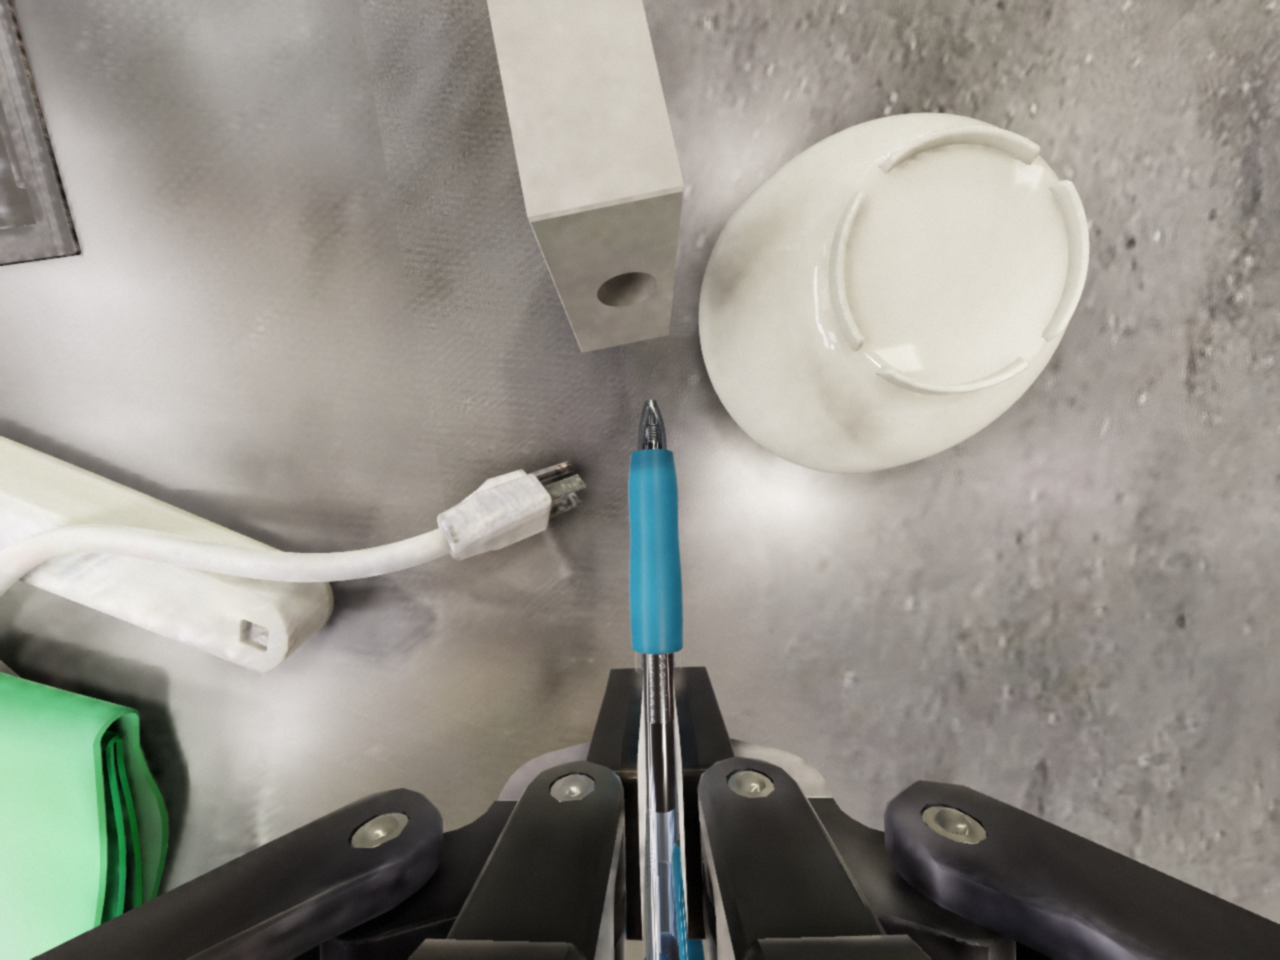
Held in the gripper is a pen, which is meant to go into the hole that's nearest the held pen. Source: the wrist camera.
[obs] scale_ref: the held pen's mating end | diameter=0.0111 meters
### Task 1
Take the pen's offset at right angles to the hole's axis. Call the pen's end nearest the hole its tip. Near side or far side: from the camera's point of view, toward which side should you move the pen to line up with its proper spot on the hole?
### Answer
Far side

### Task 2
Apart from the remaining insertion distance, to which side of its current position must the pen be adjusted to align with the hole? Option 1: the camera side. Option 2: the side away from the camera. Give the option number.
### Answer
2

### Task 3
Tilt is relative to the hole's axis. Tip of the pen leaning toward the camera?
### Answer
No

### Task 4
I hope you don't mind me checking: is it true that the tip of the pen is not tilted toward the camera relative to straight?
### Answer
Yes
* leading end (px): (650, 401)
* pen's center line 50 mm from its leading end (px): (657, 627)
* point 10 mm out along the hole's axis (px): (635, 329)
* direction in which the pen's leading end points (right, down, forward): [-0.03, -0.99, 0.16]
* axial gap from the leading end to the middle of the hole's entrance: 29 mm
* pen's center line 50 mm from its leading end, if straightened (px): (695, 620)
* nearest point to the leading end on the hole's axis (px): (651, 405)
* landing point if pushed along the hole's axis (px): (626, 283)
